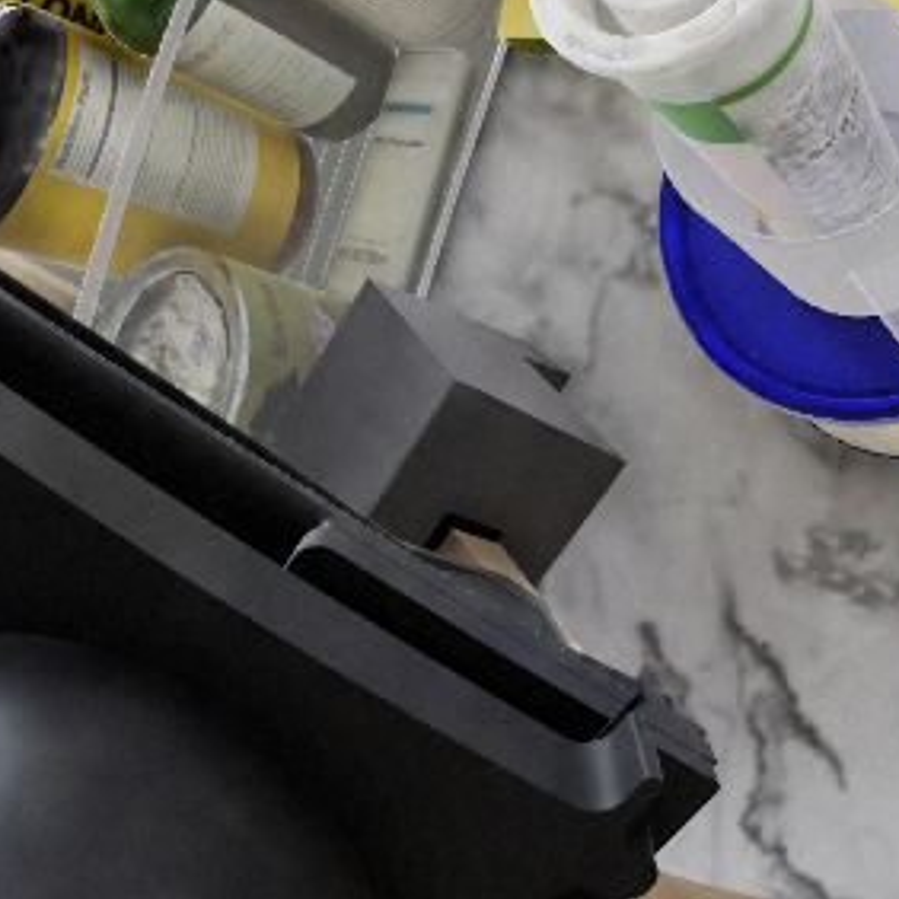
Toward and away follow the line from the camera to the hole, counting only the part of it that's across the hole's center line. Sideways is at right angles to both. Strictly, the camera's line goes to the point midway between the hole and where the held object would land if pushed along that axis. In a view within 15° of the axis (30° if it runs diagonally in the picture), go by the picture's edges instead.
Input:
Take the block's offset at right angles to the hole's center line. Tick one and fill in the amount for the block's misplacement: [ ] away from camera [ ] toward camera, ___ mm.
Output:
Away from camera, 1.6 mm

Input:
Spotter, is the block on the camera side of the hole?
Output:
No

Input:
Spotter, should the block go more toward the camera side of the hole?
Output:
Yes
